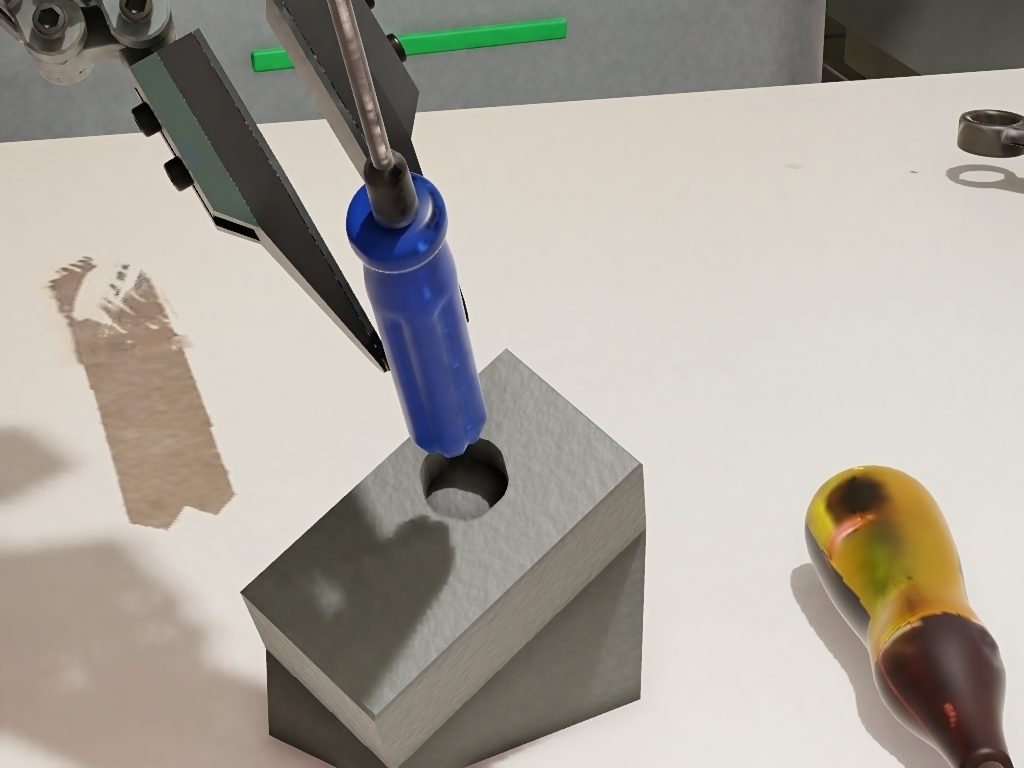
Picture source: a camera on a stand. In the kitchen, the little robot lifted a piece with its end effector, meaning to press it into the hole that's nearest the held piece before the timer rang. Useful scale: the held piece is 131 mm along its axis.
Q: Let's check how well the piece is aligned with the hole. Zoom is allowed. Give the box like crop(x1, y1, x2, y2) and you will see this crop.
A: crop(260, 180, 630, 550)
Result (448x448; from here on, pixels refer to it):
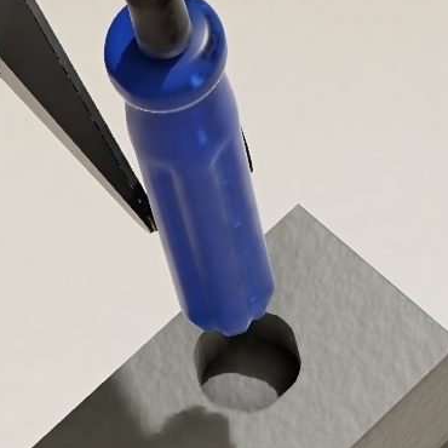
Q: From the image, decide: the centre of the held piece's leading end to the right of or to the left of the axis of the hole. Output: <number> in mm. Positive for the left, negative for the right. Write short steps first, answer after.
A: Leading end at (230, 304), hole at (246, 359)
Gap along the axis ≈ 19.6 mm
Pushed straight in, it lands at (243, 363)
Its miss has a component of 4.0 px to the left
Scale that way ≈ 6.93 px/mm
Offset = 4.0 / 6.93 = 0.6 mm
Answer: 0.6
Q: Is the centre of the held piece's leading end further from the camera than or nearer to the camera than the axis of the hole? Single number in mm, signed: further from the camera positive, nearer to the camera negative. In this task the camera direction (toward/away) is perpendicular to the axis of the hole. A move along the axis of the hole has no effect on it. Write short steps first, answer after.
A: Leading end at (230, 304), hole at (246, 359)
Gap along the axis ≈ 19.6 mm
Pushed straight in, it lands at (243, 363)
Its miss has a component of 3.5 px nearer to the camera
Scale that way ≈ 6.25 px/mm
Offset = 3.5 / 6.25 = 0.6 mm
Answer: -0.6
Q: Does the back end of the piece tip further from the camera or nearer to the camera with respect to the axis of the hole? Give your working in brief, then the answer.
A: If it were straight, the piece would be seen about 27° from end-on
It's seen about 30° from end-on
Its back end leans 30 - 27 = 3° further from the camera, so its leading end points nearer to the camera
Answer: further
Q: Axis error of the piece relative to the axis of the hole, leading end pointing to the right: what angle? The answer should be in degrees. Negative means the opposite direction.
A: 1
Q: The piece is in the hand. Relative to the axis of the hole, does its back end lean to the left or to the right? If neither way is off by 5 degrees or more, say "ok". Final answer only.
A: ok
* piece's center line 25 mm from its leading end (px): (206, 212)
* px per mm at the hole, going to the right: 6.9
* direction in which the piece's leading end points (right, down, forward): [0.10, 0.50, 0.86]
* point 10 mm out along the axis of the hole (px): (240, 329)
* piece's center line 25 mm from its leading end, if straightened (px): (212, 220)
